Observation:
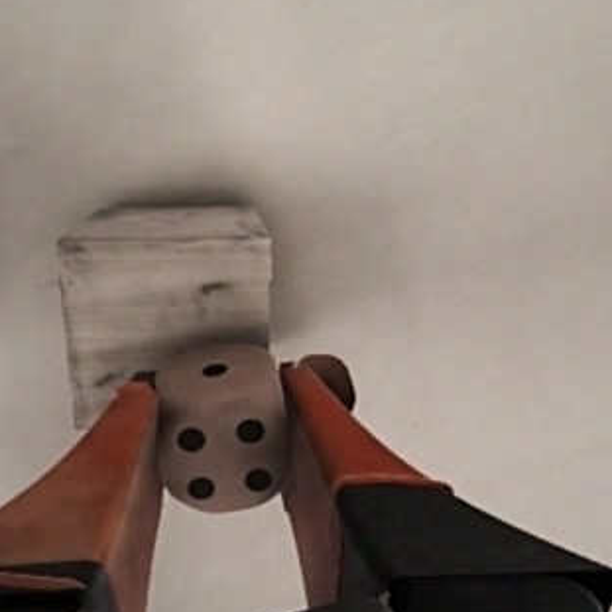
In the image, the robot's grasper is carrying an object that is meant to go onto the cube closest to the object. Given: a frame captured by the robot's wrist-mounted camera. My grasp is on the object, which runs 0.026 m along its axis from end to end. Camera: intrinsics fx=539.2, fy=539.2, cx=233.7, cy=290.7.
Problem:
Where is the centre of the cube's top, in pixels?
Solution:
(168, 338)

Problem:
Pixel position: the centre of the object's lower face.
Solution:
(222, 392)

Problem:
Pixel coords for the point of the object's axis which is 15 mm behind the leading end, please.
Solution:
(224, 428)

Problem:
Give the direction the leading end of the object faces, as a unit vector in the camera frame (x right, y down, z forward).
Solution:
[-0.04, -0.33, 0.94]

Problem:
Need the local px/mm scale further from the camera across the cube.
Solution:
4.0

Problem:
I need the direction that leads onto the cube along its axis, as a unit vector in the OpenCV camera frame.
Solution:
[-0.05, -0.29, 0.96]

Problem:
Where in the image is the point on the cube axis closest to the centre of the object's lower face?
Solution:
(168, 340)

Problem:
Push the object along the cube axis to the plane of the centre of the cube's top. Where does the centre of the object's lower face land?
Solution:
(222, 391)

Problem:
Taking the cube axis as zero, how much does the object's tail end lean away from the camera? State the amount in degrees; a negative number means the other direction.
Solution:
2

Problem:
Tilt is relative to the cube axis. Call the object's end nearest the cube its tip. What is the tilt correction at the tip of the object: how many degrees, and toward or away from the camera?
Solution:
2° away from the camera

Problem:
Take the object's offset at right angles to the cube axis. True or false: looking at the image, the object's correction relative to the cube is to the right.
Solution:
False

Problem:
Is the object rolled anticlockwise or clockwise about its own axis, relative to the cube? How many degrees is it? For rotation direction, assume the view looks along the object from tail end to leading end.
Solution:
Anticlockwise, 8 degrees

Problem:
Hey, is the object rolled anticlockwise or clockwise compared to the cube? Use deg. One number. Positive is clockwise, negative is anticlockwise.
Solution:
-8

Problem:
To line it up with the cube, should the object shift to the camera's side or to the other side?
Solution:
the camera's side

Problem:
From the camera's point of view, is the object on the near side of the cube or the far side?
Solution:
The far side.
